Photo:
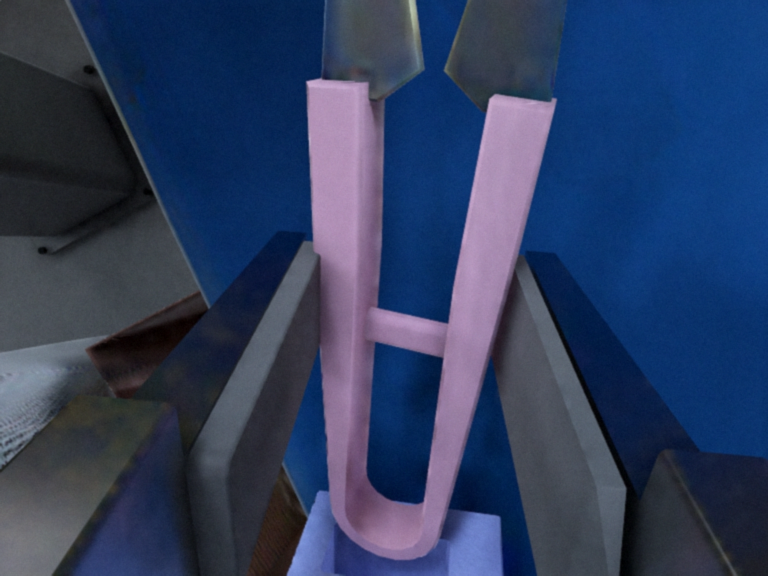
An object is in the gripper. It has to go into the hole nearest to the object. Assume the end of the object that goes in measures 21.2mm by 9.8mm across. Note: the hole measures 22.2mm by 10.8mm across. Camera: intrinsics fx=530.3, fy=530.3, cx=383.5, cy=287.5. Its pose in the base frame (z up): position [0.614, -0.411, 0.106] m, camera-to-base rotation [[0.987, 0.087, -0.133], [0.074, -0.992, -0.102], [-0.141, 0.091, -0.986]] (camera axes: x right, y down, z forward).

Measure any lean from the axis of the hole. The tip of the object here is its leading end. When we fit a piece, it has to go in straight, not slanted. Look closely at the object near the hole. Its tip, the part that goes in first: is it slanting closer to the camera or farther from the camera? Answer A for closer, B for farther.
B
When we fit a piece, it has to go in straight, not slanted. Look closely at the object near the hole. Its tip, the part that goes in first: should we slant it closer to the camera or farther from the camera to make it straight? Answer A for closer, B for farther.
A
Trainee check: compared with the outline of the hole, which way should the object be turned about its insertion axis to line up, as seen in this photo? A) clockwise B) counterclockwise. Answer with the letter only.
B
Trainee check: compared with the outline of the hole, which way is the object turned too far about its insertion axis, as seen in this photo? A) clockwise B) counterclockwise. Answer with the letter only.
A
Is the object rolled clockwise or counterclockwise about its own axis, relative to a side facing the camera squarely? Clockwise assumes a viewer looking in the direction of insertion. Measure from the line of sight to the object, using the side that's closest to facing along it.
clockwise
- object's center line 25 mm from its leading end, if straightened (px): (393, 421)
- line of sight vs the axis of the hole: 41°
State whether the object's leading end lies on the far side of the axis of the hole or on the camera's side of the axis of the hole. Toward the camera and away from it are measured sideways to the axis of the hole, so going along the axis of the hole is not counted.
far side
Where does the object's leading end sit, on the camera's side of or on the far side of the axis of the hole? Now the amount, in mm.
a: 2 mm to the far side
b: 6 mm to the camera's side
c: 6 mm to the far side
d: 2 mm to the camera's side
a
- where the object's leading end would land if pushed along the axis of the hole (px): (387, 546)
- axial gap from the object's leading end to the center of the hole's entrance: 3 mm
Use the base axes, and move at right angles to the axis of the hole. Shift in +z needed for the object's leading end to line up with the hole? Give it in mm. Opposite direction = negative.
2
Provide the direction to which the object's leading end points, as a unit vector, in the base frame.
[-0.05, -0.93, -0.37]
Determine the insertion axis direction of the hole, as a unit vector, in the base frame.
[0.00, -0.96, -0.29]
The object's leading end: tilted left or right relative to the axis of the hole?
left
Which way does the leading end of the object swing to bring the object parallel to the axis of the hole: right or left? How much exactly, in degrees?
2° right
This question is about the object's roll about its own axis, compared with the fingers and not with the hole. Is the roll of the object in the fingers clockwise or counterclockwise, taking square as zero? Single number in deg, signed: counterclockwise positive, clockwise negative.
-15
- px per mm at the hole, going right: 5.5
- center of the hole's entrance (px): (387, 555)
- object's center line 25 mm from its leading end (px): (398, 430)
